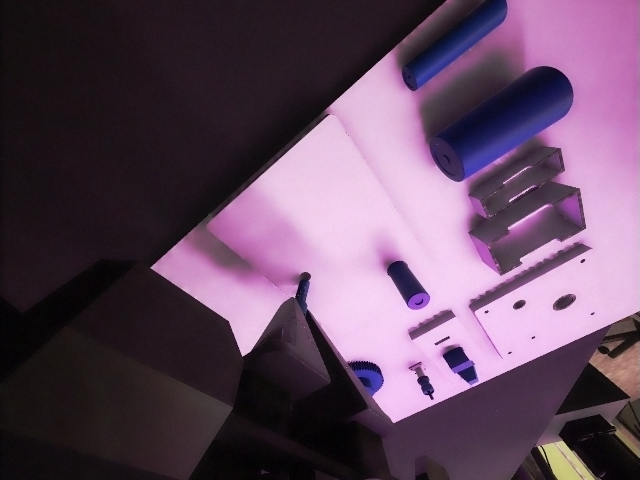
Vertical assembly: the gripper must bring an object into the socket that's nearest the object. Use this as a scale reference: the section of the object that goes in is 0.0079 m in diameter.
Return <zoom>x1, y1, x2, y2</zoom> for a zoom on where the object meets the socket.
<zoom>250, 240, 350, 340</zoom>
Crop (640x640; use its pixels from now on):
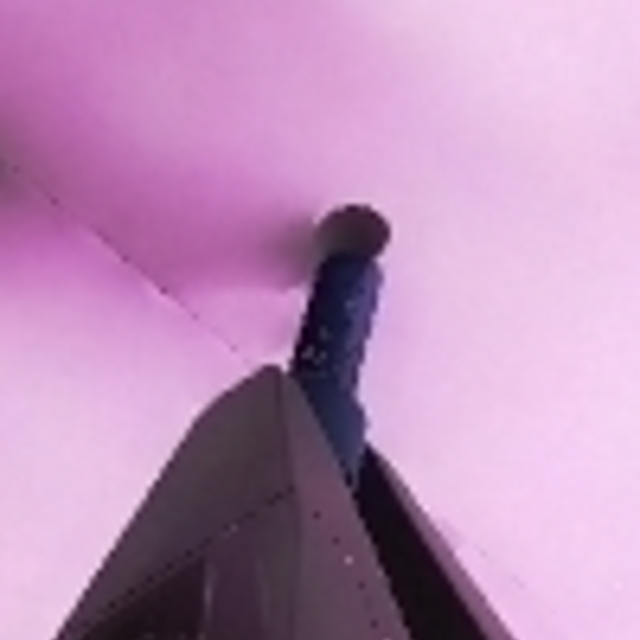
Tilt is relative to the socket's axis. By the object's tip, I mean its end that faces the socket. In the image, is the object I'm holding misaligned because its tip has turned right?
Yes
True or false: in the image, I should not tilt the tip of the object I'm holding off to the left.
False
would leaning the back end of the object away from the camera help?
no
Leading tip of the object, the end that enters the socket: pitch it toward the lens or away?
Away
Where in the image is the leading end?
(350, 272)
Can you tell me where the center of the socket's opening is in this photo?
(352, 236)
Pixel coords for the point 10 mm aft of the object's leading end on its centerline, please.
(332, 339)
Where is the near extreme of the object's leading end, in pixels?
(347, 250)
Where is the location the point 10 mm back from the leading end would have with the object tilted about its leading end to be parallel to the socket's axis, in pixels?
(353, 329)
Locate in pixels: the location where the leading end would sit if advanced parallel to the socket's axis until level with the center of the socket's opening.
(349, 259)
